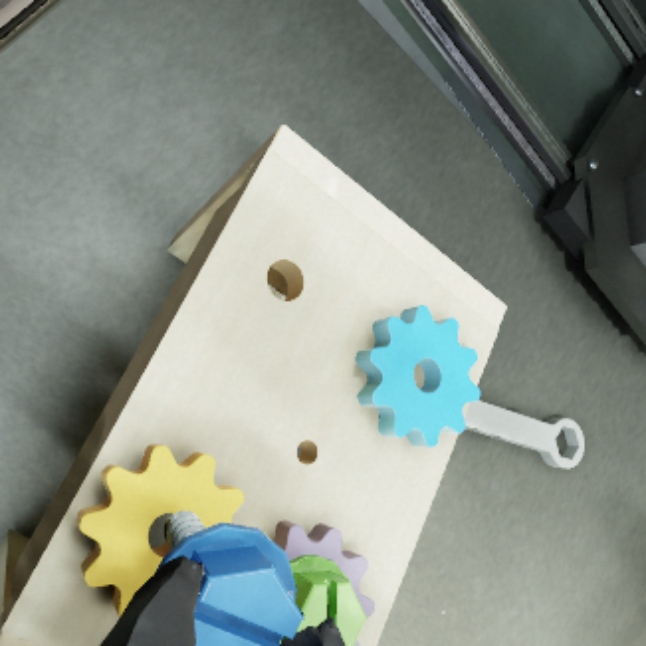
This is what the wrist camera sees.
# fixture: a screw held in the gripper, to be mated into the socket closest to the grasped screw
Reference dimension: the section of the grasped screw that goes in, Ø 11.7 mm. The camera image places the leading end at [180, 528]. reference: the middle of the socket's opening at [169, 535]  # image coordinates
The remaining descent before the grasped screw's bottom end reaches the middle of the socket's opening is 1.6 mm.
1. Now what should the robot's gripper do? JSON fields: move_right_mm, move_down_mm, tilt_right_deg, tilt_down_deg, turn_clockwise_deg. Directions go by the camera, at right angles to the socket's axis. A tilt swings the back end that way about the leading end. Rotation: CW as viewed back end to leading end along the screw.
{"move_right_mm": -3.2, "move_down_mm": 2.2, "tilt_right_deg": 5, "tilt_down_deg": -8, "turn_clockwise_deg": 0}

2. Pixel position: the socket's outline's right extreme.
[190, 533]

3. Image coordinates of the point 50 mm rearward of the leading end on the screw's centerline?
[231, 612]

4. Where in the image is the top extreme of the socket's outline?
[169, 512]

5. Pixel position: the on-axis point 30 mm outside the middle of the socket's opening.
[204, 561]

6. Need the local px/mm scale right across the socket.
3.2

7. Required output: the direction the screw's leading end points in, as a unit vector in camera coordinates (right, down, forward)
[-0.26, -0.08, 0.96]

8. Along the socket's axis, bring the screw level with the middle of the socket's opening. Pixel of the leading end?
[179, 527]

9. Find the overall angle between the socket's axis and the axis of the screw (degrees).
10°
